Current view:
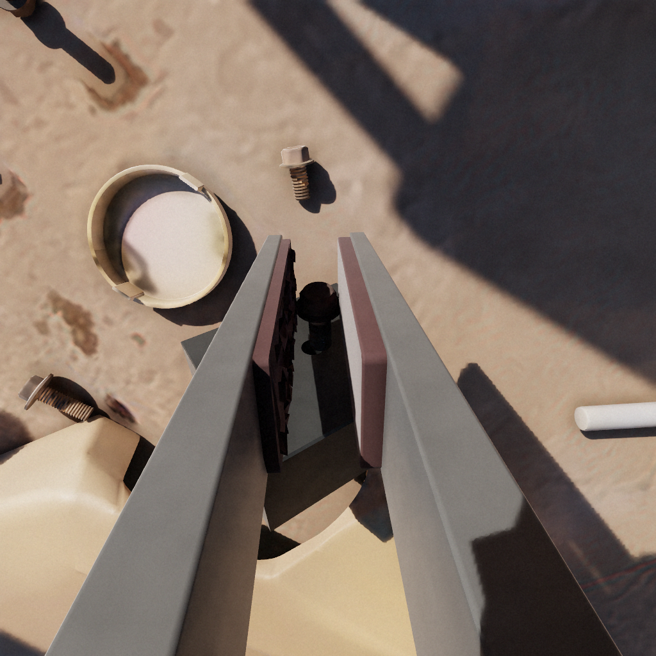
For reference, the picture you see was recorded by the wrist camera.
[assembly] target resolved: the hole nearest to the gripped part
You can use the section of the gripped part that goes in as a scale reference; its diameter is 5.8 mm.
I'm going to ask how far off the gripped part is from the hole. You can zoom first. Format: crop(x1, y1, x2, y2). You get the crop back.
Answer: crop(250, 270, 390, 410)
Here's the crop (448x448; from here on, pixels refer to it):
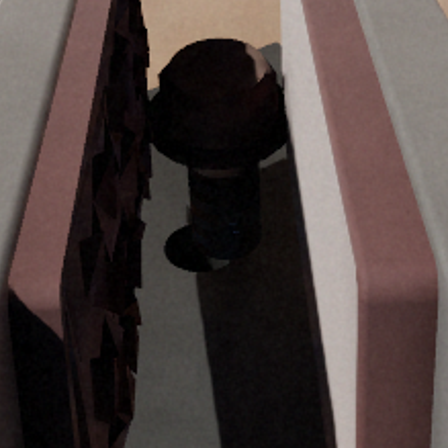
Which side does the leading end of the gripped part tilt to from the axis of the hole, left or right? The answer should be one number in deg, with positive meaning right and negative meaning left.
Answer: 0
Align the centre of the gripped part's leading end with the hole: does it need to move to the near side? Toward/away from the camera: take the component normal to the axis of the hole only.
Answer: No
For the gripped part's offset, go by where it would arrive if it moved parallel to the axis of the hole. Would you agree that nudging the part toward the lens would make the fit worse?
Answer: Yes
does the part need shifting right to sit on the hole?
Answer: no
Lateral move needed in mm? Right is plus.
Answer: -2.3 mm
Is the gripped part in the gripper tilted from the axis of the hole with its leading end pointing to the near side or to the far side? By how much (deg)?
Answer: Far side, 4 degrees
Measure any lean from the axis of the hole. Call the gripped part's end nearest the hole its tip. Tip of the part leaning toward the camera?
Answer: No
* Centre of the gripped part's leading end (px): (227, 240)
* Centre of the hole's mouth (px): (201, 246)
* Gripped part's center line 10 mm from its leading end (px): (222, 150)
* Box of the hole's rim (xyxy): [164, 222, 239, 272]
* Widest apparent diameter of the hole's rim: 75 px
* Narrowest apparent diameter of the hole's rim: 49 px
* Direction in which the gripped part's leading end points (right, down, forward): [0.03, 0.74, 0.68]
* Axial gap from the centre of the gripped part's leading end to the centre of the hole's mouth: 0.0025 m
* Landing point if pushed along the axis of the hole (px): (228, 262)
